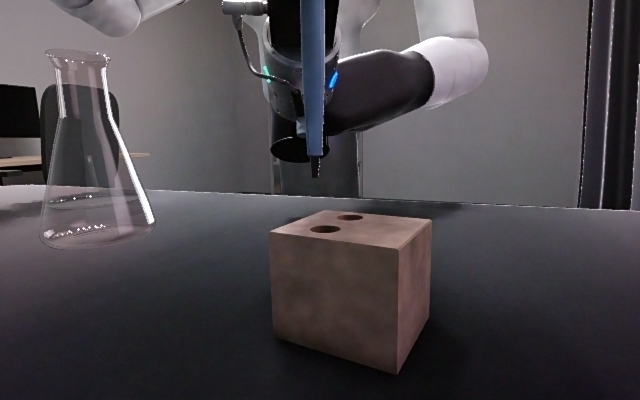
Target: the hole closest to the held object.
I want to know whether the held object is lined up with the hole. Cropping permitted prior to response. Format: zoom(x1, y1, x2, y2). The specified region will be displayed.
zoom(230, 100, 400, 270)
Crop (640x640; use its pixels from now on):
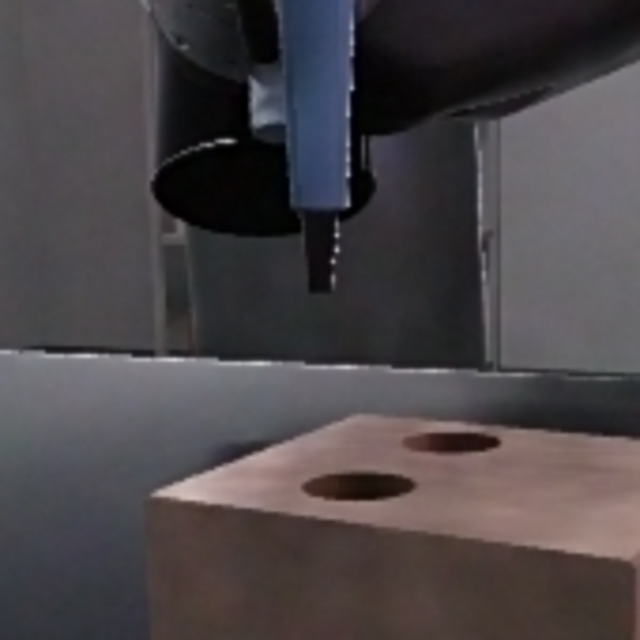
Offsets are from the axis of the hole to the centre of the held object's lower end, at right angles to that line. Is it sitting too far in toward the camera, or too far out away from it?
Too far out away from it
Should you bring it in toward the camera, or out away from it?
In toward the camera
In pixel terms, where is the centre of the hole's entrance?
(358, 486)
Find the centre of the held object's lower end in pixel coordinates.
(320, 291)
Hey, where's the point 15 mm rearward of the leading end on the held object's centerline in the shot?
(318, 147)
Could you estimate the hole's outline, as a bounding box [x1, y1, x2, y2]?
[301, 472, 416, 501]
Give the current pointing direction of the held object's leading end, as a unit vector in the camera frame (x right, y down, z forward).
[0.01, 0.99, 0.15]
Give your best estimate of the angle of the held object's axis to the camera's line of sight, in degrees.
85
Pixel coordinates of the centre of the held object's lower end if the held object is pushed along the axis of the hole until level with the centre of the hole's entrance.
(325, 480)
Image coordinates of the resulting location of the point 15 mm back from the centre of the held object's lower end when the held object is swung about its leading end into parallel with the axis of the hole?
(316, 147)
